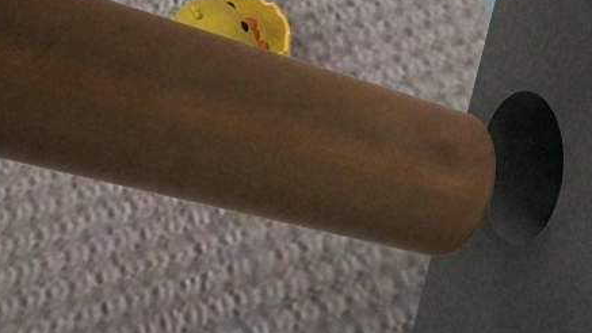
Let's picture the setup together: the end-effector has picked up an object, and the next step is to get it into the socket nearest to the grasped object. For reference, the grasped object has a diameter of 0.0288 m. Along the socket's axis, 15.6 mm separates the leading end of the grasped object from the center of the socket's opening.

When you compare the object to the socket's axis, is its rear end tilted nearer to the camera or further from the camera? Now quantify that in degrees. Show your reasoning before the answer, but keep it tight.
If it were straight, the object would be seen about 60° from end-on
It's seen about 55° from end-on
Its rear end leans 60 - 55 = 5° nearer to the camera, so its leading end points further from the camera
Final answer: Nearer, 5 degrees
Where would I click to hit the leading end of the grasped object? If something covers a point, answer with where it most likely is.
x=453, y=185
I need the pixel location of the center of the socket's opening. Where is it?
x=518, y=166
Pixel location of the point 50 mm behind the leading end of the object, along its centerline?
x=223, y=122
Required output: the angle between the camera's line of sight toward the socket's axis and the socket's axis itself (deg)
57 degrees
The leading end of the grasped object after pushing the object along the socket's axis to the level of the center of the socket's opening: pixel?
x=519, y=190
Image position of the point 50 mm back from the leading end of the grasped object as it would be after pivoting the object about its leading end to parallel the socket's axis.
x=206, y=165
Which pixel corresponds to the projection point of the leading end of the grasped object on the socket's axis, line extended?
x=452, y=160
